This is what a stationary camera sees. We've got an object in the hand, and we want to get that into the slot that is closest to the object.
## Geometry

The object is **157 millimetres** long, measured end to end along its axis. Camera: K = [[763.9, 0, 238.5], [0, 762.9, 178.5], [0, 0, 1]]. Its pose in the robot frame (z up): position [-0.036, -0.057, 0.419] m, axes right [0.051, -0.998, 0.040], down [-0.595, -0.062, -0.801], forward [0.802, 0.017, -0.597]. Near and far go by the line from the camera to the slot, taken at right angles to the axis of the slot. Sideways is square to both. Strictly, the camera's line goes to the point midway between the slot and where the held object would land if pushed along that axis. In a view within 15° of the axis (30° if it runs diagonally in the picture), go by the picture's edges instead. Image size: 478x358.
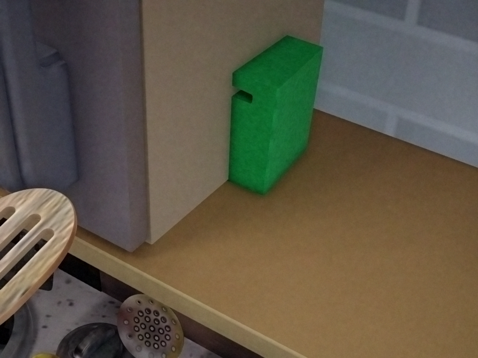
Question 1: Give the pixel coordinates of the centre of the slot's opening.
[212, 83]
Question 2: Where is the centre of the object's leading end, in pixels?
[60, 194]
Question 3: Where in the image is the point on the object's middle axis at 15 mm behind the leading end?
[25, 228]
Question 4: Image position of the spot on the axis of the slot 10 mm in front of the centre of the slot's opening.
[198, 95]
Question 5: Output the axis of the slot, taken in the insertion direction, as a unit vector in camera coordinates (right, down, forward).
[0.49, -0.50, 0.71]
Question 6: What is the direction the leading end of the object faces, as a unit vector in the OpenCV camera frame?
[0.52, -0.64, 0.57]
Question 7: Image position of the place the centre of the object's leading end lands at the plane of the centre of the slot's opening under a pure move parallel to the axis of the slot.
[201, 83]
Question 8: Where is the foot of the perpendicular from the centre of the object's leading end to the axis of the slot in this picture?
[73, 195]
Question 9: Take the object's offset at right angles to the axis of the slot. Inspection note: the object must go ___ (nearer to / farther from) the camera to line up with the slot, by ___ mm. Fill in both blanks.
Nearer to, 4.3 mm
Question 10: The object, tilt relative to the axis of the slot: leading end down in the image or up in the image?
Up
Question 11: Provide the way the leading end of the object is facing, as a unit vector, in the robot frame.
[0.86, -0.47, 0.19]
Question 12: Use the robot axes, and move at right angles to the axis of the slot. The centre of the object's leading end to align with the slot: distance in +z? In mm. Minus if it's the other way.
1.5
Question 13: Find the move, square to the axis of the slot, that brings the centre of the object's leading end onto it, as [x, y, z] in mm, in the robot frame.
[-2.2, -4.3, 1.5]
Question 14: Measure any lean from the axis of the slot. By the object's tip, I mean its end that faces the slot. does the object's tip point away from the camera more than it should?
no
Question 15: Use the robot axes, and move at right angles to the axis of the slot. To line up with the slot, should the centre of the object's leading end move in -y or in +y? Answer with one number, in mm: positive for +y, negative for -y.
-4.3
